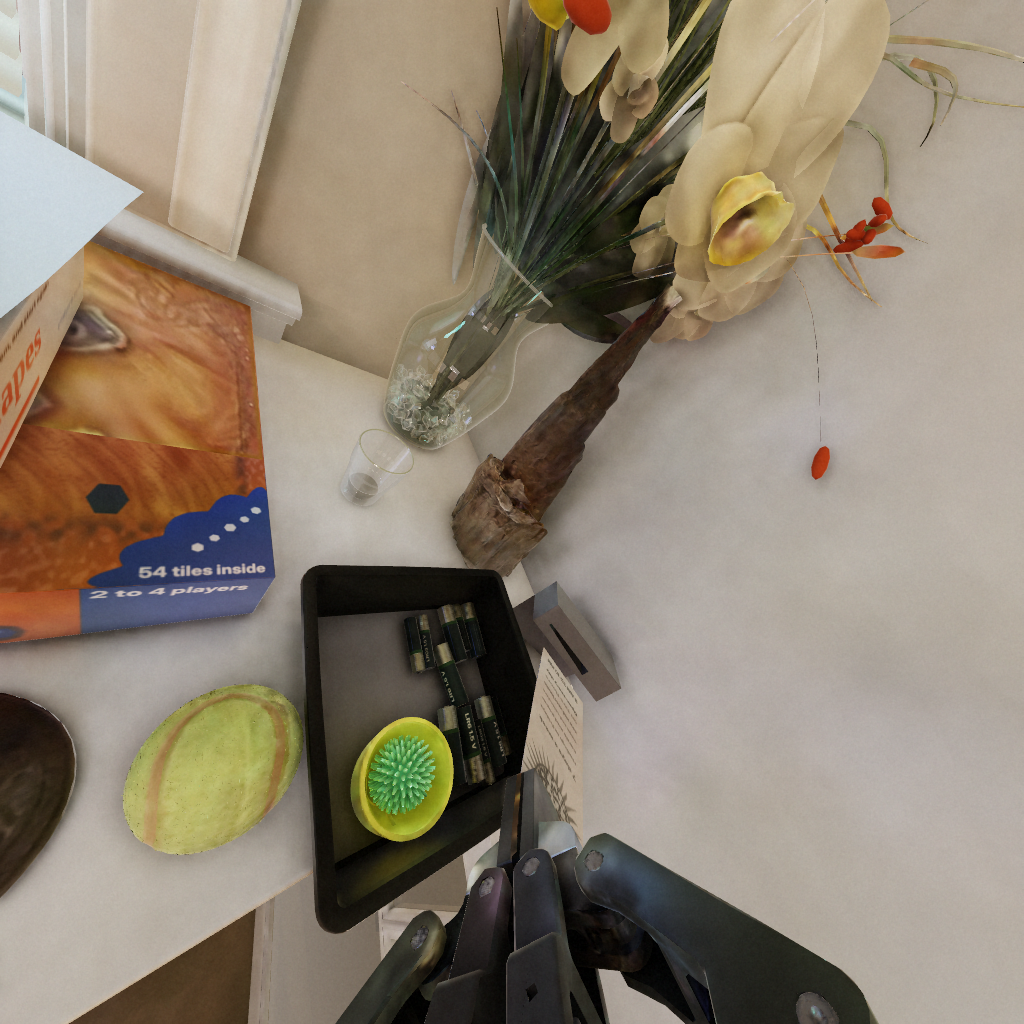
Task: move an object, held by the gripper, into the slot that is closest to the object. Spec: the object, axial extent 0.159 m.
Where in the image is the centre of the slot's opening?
(569, 648)

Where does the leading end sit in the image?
(563, 674)

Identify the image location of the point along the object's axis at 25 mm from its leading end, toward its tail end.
(562, 690)

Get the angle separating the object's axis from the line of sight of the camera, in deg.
23.6

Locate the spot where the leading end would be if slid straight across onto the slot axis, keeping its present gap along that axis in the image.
(571, 673)

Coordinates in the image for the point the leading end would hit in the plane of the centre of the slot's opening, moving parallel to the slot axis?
(561, 650)

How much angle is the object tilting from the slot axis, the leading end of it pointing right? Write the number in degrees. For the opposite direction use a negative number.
3.0

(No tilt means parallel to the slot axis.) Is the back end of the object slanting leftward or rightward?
It slants leftward.

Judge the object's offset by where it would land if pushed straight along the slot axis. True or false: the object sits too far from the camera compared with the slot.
True

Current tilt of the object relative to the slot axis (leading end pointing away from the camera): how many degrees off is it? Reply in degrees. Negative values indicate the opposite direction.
14.7

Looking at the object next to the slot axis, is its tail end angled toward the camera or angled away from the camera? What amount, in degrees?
14.7 degrees toward
